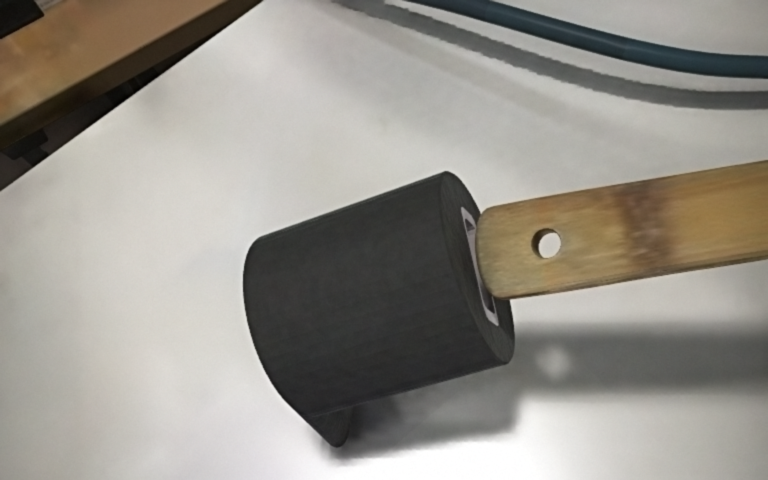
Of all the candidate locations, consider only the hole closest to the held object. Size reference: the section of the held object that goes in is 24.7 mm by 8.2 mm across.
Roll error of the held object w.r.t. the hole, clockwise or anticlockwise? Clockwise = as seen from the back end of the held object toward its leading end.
Anticlockwise
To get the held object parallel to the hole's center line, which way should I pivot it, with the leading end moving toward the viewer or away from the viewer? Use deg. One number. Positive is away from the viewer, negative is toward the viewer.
-3
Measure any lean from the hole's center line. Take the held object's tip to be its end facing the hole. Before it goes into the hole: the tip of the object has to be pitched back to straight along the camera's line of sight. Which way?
Toward the lens
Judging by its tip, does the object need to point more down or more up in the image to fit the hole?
down
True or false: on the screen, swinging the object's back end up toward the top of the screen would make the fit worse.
False
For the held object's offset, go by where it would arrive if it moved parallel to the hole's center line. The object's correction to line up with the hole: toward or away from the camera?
Away
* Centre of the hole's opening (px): [479, 265]
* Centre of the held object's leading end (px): [478, 256]
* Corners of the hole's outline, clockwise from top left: [463, 216], [475, 227], [496, 315], [484, 306]
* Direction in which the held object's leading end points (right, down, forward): [-0.92, 0.16, 0.36]
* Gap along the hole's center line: 3.3 mm
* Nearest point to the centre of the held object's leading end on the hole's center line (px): [491, 262]
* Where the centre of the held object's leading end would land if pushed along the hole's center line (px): [466, 260]
